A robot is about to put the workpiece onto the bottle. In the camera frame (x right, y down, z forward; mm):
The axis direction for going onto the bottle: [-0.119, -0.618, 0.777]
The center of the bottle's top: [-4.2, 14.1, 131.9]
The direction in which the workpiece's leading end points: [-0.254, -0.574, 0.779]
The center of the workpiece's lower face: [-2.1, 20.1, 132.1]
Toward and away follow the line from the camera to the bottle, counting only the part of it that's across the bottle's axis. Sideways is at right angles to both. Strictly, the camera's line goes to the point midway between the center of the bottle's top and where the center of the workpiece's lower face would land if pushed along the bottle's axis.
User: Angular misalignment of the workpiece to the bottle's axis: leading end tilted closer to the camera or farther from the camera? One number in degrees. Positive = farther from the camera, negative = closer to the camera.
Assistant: 1.4
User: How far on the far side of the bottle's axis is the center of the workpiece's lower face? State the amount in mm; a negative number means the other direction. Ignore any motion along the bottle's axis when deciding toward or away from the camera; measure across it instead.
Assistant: 4.9
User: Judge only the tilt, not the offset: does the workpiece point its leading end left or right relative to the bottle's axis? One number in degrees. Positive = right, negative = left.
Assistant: -8.0
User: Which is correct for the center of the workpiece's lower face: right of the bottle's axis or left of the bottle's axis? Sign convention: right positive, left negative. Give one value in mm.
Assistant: 1.2
